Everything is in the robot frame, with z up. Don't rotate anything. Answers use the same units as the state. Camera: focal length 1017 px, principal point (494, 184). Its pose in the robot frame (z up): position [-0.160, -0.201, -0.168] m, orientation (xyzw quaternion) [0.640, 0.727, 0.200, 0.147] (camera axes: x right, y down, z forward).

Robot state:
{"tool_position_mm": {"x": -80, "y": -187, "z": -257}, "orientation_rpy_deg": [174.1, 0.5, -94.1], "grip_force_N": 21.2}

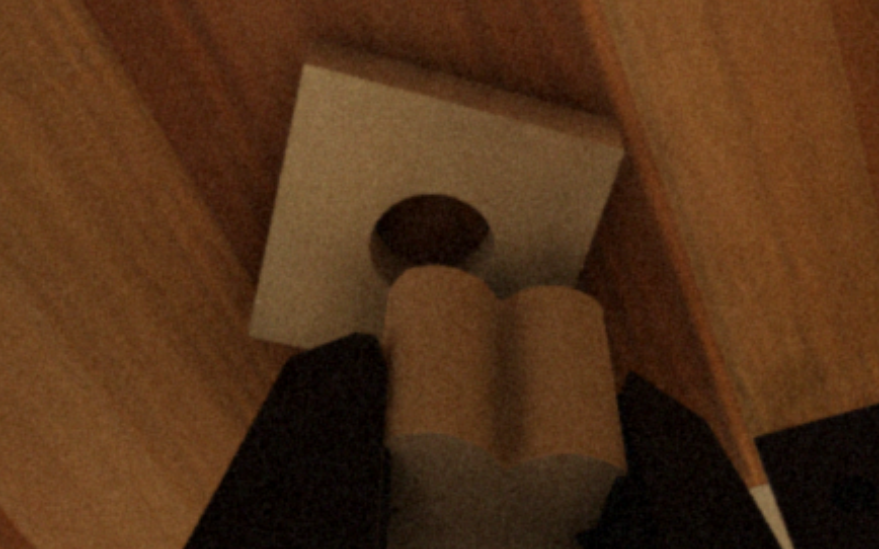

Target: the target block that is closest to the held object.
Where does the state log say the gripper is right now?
{"x": -80, "y": -187, "z": -257}
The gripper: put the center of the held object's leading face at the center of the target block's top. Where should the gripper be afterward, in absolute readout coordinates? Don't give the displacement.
{"x": -85, "y": -195, "z": -272}
